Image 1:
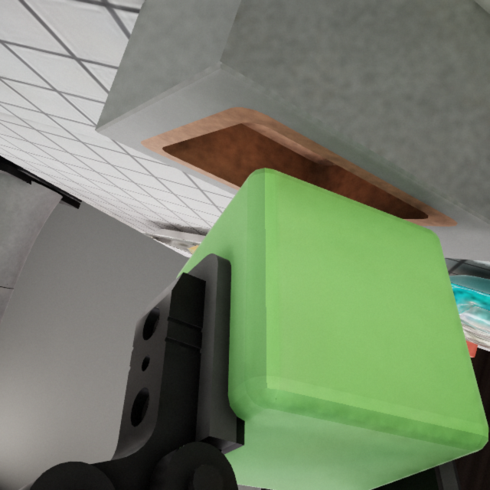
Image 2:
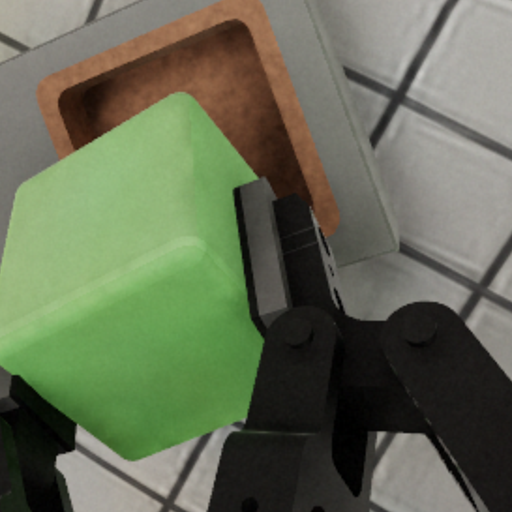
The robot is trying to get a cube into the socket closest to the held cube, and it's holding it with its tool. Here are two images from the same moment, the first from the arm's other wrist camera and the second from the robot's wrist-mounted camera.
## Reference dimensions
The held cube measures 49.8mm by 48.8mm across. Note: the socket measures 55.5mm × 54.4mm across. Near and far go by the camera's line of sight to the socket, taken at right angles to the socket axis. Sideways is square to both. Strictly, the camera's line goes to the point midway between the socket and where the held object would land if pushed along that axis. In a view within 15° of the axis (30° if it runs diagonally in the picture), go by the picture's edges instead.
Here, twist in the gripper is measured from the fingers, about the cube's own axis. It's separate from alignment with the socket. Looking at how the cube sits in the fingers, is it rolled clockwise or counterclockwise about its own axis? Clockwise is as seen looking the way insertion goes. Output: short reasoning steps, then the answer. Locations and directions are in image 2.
Across its leading end, its midline runs from x=77, y=243 to x=241, y=155
Square in the fingers, that would run from x=69, y=234 to x=248, y=166
So it's rolled about 9° counterclockwise
=> Counterclockwise
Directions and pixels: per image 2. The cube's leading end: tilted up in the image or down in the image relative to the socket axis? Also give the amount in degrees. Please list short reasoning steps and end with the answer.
Leading end at x=155, y=201
50 mm back along its center line: x=156, y=370
If it were straight, that would be at x=77, y=246
The difference has a component of 151.7 px down in the image
At about 5.35 px/mm, that's 151.7 / 5.35 = 28.4 mm
Its back end leans asin(28.4 / 50) = 35° that way, so its leading end points up in the image
=> Up, 35°
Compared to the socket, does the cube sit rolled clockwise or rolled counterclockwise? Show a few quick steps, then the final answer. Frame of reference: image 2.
Across its leading end, its midline runs from x=77, y=243 to x=241, y=155
Matched to the socket, that would run from x=68, y=233 to x=248, y=166
So it's rolled about 9° counterclockwise
=> Counterclockwise
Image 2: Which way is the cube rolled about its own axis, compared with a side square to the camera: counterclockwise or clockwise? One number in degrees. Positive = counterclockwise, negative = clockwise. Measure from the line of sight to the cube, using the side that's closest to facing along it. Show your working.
Across its leading end, its midline runs from x=77, y=243 to x=241, y=155
Square to the camera, that would run from x=55, y=202 to x=255, y=200
So it's rolled about 35° counterclockwise
=> 35
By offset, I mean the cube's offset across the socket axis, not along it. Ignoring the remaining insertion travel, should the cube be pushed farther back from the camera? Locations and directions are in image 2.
No.
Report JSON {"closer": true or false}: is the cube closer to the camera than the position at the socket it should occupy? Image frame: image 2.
{"closer": false}
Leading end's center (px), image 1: x=299, y=253
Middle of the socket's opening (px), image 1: x=286, y=181
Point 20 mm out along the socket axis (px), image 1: x=263, y=252
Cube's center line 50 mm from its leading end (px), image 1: x=311, y=457
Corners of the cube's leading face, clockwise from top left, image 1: x=258, y=158, x=439, y=228, x=327, y=318, x=175, y=274
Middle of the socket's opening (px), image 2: x=180, y=154
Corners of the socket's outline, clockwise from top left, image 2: x=52, y=94, x=243, y=13, x=319, y=218, x=123, y=281
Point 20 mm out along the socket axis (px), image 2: x=159, y=162
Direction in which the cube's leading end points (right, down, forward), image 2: [0.01, -0.63, 0.77]
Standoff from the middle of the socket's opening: 17.8 mm
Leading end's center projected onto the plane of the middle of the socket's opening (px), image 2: x=174, y=190
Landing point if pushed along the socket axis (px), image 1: x=320, y=187
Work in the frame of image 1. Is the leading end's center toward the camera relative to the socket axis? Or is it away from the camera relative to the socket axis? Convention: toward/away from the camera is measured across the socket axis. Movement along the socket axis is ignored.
Toward
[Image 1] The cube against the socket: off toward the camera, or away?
toward the camera
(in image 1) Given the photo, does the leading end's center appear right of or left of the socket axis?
Right
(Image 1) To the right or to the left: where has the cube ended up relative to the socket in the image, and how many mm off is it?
To the right, 8.8 mm
